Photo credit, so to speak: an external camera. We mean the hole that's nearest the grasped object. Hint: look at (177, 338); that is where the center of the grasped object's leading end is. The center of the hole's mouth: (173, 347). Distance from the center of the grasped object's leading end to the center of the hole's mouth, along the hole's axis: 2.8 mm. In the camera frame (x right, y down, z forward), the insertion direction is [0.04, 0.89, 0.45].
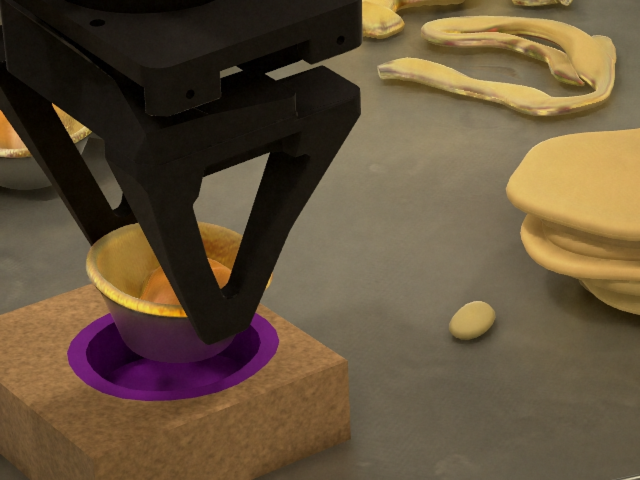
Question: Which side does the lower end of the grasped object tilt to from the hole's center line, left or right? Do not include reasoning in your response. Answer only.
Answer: left
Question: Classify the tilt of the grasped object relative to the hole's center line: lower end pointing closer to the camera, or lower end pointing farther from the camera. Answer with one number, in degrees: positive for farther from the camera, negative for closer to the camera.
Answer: 1.5
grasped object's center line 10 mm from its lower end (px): (178, 307)
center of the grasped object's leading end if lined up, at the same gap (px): (172, 338)
